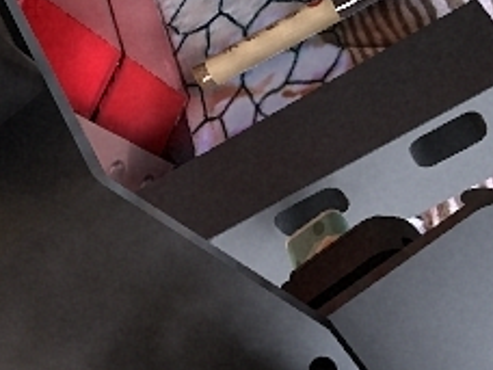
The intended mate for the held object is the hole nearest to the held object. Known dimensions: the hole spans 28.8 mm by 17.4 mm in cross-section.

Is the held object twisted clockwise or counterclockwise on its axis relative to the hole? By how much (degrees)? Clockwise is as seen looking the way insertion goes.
4.0° counterclockwise
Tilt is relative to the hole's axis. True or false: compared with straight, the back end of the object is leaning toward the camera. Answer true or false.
true
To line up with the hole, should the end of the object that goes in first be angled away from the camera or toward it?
toward
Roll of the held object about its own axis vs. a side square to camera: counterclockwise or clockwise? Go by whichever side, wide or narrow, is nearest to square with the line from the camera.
Counterclockwise
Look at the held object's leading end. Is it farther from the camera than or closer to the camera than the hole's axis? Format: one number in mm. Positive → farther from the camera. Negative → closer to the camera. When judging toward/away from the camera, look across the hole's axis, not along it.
-5.0
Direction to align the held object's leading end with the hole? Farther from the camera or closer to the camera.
Farther
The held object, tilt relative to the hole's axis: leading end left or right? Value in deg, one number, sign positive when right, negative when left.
-3.5
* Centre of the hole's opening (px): [311, 212]
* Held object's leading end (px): [315, 232]
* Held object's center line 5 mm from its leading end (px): [319, 241]
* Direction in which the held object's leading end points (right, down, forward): [-0.24, -0.51, 0.83]
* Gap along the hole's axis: 13.6 mm
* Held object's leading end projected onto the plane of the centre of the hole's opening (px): [308, 204]
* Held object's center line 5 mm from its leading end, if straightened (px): [318, 243]
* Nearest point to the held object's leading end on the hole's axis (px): [319, 240]
